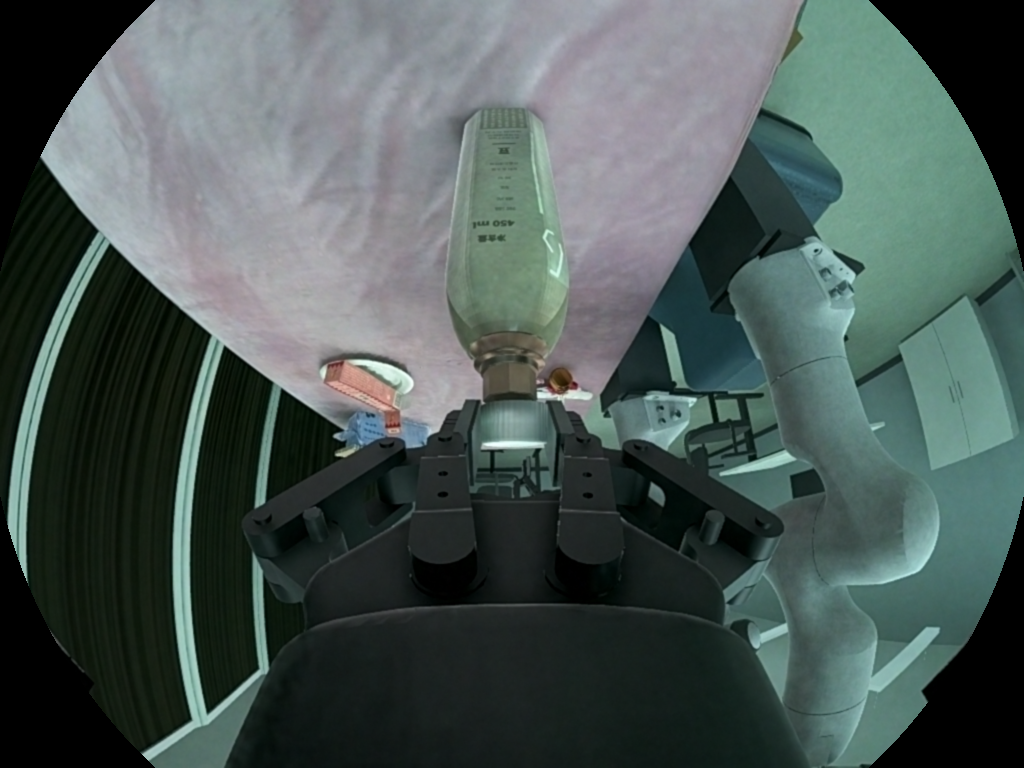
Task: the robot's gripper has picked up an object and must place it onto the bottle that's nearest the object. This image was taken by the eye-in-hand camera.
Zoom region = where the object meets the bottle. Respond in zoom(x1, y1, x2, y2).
zoom(450, 340, 570, 460)
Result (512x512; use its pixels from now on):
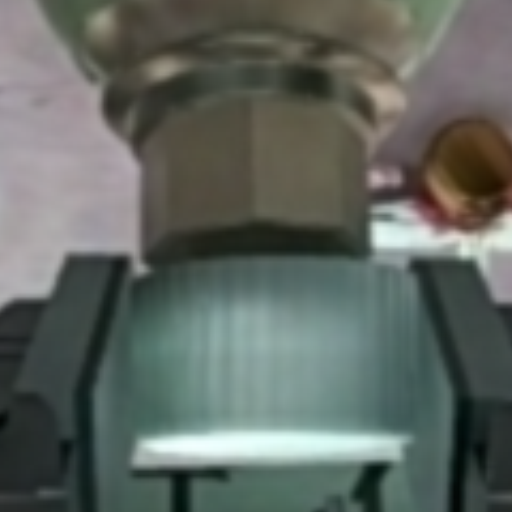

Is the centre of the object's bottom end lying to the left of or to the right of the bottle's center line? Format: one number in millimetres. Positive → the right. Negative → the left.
1.7

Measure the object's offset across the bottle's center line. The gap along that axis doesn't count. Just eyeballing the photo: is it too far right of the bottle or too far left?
It's too far right.

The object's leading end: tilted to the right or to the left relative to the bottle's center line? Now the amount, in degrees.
1° right

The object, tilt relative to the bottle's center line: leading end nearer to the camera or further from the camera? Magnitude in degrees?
9° nearer

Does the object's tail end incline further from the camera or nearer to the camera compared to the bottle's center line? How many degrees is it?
9° further
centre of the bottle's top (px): (257, 259)
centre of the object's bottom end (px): (274, 282)
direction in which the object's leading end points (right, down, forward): [-0.01, -0.97, 0.23]
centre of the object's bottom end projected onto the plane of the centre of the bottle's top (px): (273, 257)
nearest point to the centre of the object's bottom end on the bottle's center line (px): (257, 283)
